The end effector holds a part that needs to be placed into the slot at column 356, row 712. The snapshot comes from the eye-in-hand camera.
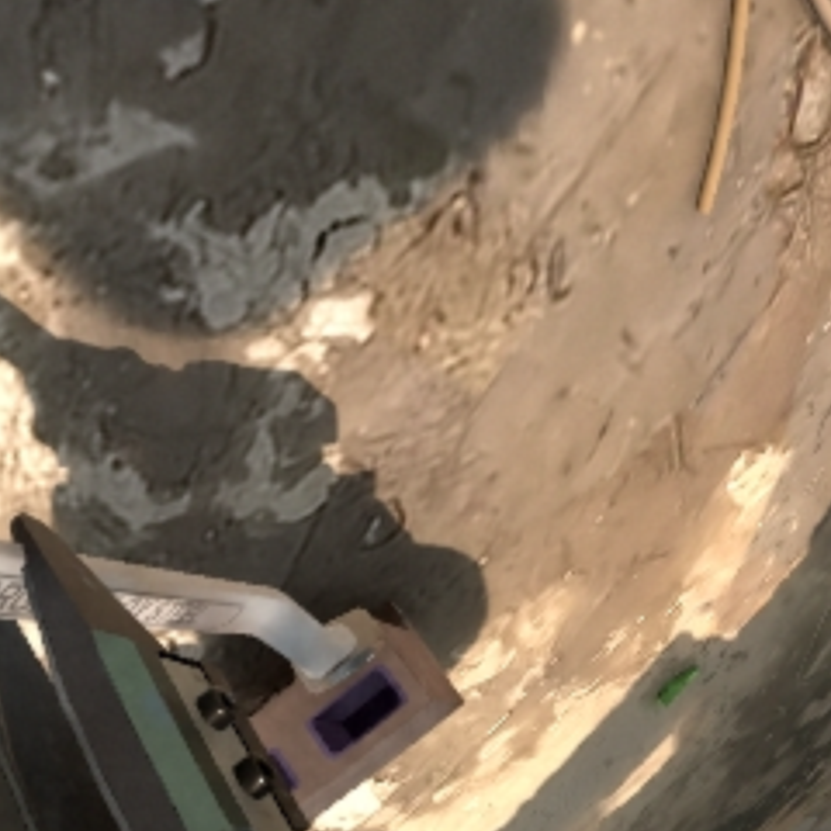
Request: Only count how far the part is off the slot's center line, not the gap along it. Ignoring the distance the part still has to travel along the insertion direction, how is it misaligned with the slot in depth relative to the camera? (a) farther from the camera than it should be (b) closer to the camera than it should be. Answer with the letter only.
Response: b
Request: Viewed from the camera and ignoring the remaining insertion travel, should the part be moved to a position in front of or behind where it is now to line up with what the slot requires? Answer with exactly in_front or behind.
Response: behind
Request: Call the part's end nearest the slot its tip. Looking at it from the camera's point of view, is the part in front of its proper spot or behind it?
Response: front
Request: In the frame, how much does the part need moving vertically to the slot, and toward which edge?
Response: 18 mm, toward the bottom edge
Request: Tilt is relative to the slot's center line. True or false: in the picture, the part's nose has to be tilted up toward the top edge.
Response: False
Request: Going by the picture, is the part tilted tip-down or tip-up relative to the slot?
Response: tip-up
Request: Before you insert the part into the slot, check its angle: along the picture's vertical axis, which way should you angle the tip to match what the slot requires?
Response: Down
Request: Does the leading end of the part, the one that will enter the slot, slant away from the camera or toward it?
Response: away
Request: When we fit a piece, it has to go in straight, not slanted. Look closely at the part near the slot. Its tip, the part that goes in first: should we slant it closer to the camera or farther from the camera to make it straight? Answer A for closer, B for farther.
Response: A
